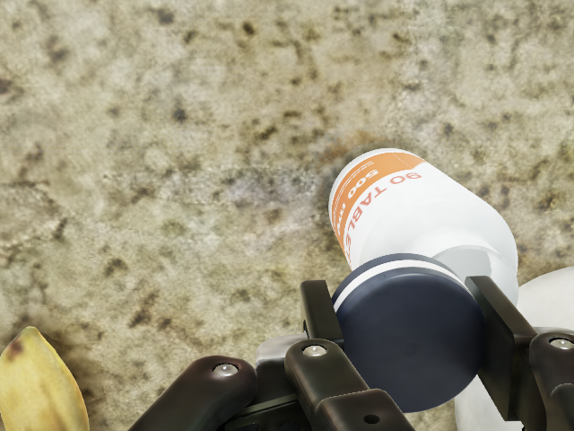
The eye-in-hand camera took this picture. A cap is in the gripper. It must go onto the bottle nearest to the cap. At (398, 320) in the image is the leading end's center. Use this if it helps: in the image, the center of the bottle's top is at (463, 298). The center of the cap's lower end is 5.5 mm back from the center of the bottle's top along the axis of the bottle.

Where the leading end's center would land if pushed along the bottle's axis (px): (394, 312)

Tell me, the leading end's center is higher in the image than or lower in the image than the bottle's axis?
Lower

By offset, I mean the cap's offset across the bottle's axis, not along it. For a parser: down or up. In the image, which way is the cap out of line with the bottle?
down

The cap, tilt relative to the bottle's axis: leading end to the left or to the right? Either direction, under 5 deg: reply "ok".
ok

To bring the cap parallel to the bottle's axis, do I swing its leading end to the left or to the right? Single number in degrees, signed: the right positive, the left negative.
-2
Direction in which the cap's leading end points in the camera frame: [-0.03, -0.31, 0.95]
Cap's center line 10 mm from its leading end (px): (406, 339)
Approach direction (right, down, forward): [-0.06, -0.27, 0.96]

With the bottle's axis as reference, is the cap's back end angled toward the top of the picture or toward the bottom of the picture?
Down

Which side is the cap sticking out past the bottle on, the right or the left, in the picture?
left
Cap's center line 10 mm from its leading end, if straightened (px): (408, 337)
